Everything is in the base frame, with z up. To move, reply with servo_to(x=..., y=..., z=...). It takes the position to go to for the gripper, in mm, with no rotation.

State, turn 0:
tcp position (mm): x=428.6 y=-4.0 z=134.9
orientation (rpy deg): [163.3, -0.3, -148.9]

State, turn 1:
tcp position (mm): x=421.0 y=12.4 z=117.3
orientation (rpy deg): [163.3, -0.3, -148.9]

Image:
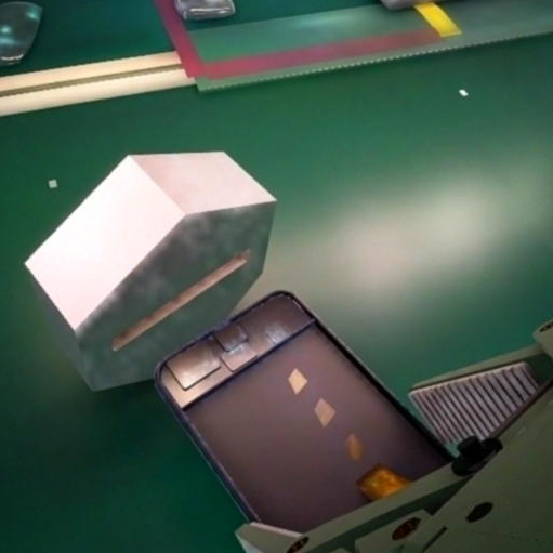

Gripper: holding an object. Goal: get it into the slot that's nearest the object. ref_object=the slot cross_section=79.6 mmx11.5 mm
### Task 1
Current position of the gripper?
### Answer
x=421.0 y=12.4 z=117.3
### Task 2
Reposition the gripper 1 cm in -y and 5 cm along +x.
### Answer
servo_to(x=471.0, y=2.4, z=117.3)
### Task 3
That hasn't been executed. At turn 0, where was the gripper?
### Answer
x=428.6 y=-4.0 z=134.9
